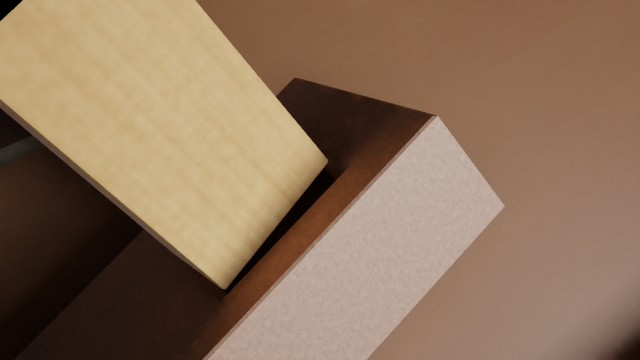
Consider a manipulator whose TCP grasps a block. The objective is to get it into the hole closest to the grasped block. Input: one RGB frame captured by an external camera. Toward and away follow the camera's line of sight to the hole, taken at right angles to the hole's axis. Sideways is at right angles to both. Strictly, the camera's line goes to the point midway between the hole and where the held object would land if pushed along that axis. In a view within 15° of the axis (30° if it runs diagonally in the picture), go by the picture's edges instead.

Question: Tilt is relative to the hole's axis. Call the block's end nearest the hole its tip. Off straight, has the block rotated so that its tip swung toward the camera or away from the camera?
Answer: Away from the camera
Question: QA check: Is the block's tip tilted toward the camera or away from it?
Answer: The tip is tilted 9.2° away from the camera.
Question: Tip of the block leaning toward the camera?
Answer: No
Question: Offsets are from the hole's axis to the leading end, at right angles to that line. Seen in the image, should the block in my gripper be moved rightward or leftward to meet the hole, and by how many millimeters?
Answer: Rightward, 1.7 mm
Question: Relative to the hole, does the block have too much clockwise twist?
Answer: No.
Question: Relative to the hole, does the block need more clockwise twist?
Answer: Yes.
